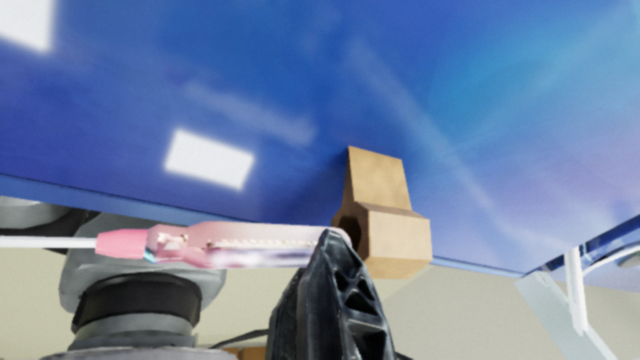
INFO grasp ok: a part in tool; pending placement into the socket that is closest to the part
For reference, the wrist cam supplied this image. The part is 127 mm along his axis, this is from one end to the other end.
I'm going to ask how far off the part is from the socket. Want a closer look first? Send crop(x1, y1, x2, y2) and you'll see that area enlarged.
crop(140, 100, 390, 350)
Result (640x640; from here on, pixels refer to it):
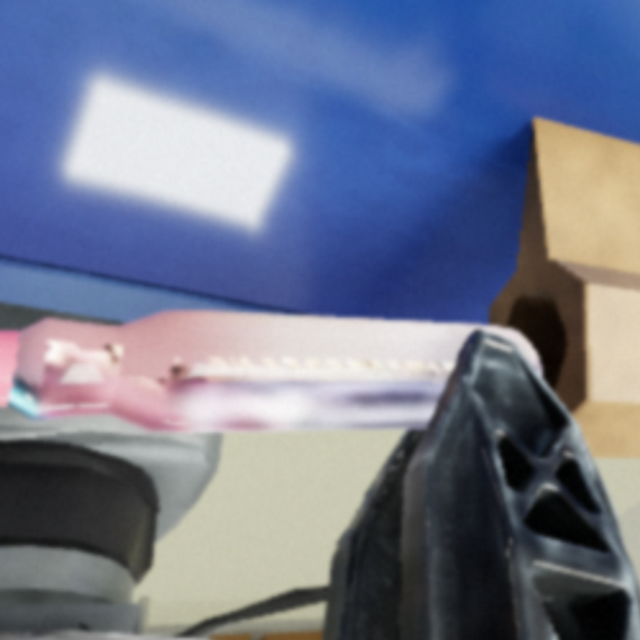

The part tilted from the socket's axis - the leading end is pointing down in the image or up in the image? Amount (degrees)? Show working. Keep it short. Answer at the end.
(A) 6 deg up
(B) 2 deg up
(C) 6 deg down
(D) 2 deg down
Leading end at (522, 376)
50 mm back along its center line: (246, 371)
If it were straight, that would be at (235, 355)
The difference has a component of 13.4 px down in the image
At about 7.2 px/mm, that's 13.4 / 7.2 = 1.9 mm
Its back end leans asin(1.9 / 50) = 2° that way, so its leading end points up in the image
Answer: B

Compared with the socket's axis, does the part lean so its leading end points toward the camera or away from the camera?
Away
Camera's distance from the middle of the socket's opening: 13.0 cm
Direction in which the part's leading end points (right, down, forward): [0.82, 0.15, 0.56]
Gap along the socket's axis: 1.6 mm
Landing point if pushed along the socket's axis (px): (529, 377)
